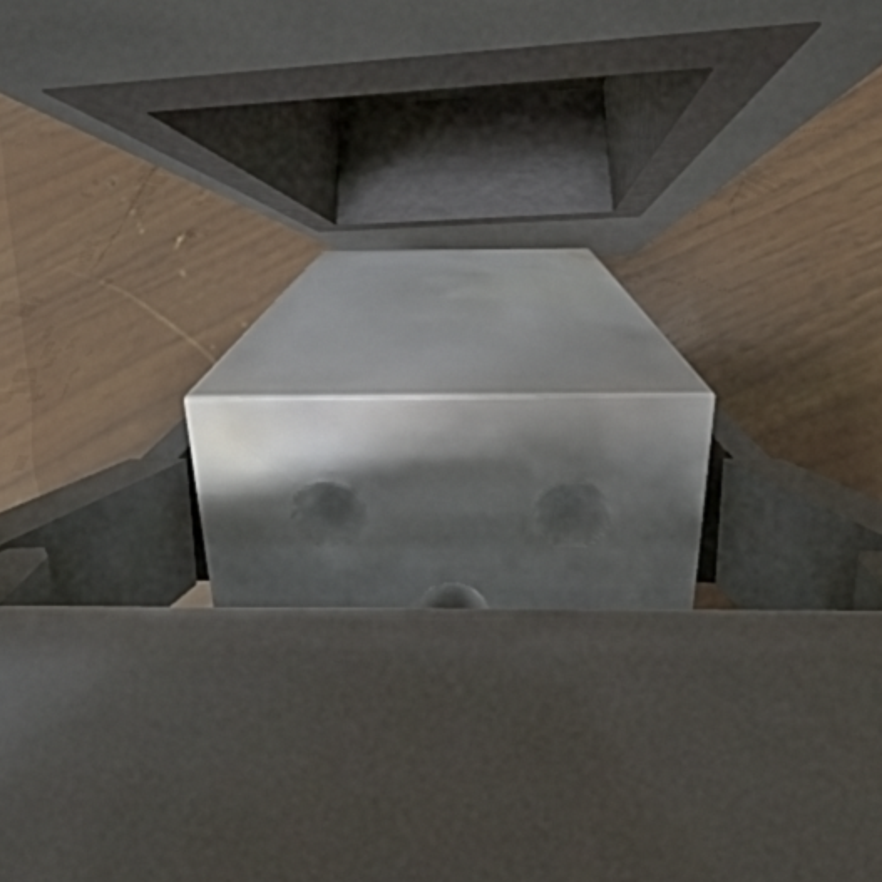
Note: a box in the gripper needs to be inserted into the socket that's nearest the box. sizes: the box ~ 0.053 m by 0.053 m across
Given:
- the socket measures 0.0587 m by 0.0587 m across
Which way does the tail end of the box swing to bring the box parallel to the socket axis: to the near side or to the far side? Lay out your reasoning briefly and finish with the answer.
If it were straight, the box would be seen about 86° from end-on
It's seen about 111° from end-on
Its tail end leans 111 - 86 = 25° to the far side, so its leading end points to the near side
Answer: Near side
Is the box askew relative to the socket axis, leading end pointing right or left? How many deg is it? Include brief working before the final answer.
Leading end at [453, 297]
50 mm back along its center line: [457, 576]
If it were straight, that would be at [460, 694]
The difference has a component of 1.5 px left
At about 6.75 px/mm, that's 1.5 / 6.75 = 0.2 mm
Its tail end leans asin(0.2 / 50) = 0° that way
Answer: 0°
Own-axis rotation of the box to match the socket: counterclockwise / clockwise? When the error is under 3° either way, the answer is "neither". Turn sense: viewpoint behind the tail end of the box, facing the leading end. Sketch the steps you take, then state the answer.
Across its leading end, its midline runs from [274, 299] to [632, 296]
Matched to the socket, that would run from [282, 292] to [638, 303]
So it's rolled about 6° clockwise
Answer: Counterclockwise
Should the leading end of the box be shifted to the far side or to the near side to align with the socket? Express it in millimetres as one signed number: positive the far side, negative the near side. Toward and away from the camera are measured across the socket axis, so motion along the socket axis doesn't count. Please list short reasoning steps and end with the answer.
Leading end at [453, 297], socket at [451, 177]
Gap along the axis ≈ 18.7 mm
Pushed straight in, it lands at [450, 177]
Its miss has a component of 0.1 px to the far side
Scale that way ≈ 1.94 px/mm
Offset = 0.1 / 1.94 = 0.1 mm
Answer: -0.1
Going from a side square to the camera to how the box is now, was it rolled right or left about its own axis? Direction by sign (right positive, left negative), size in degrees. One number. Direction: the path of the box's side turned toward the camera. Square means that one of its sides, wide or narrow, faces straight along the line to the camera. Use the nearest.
-1
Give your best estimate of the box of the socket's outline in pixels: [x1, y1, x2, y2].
[144, 66, 715, 225]
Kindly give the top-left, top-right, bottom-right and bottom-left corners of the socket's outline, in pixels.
[144, 112], [715, 66], [614, 211], [336, 225]
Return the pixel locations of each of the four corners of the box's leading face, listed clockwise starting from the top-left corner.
[322, 250], [590, 247], [718, 394], [180, 397]
